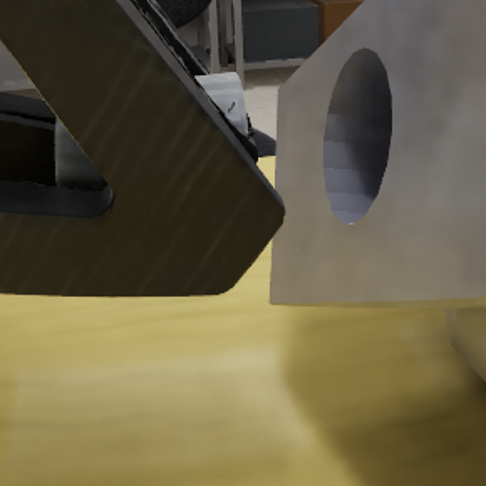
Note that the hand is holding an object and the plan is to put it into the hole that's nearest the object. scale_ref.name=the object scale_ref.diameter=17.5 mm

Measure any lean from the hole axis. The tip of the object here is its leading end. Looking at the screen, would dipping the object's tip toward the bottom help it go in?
Yes

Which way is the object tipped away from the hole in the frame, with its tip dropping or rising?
rising

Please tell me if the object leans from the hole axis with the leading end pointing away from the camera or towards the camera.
towards

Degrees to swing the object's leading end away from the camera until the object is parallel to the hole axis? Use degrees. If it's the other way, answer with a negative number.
7

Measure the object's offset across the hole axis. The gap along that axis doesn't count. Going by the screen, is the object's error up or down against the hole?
The error is down on the screen.

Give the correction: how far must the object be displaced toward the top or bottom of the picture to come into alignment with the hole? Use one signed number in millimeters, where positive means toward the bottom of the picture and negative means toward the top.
-3.2 mm

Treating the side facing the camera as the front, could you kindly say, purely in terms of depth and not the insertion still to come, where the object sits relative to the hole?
In front of it

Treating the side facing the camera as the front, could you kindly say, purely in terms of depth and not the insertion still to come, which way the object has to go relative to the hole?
Toward the back

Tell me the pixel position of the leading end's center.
(241, 152)

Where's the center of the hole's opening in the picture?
(353, 135)

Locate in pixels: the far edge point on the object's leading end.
(234, 149)

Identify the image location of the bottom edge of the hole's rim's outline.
(344, 224)

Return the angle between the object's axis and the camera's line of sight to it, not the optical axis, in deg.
84

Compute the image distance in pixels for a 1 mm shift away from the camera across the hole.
3.2

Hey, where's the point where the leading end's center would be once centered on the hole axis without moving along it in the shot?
(239, 123)

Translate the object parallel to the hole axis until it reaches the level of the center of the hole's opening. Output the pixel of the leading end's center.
(359, 163)
